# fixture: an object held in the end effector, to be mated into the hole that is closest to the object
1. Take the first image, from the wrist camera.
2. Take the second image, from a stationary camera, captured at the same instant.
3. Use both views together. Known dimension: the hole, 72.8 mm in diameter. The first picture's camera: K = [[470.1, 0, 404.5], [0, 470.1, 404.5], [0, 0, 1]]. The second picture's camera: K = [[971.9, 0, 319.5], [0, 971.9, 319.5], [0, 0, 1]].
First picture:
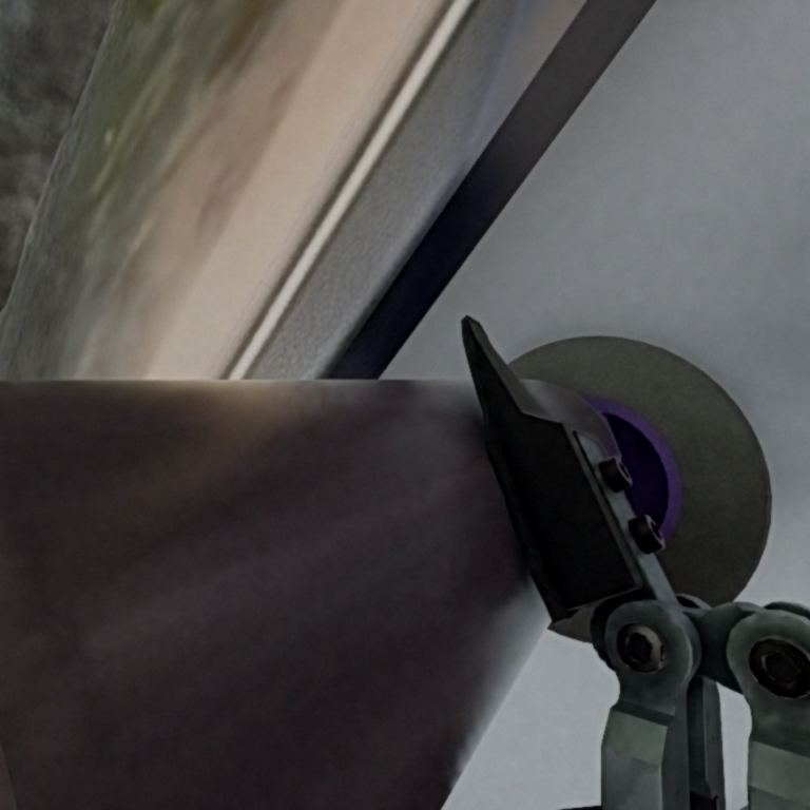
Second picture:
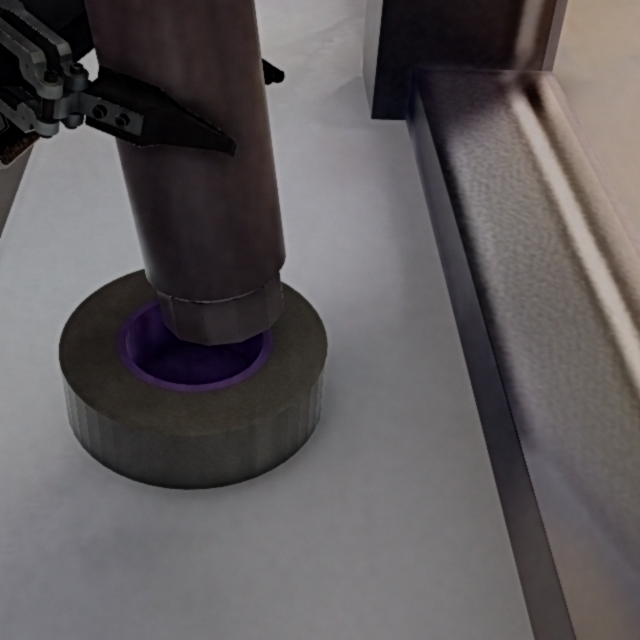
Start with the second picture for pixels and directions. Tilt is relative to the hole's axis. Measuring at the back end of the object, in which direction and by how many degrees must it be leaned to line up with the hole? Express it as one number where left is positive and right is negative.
-8°
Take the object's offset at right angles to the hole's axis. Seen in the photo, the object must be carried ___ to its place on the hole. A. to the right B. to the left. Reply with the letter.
B
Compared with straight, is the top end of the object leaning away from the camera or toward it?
Away
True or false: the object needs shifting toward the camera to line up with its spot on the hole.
False
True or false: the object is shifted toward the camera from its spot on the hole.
True
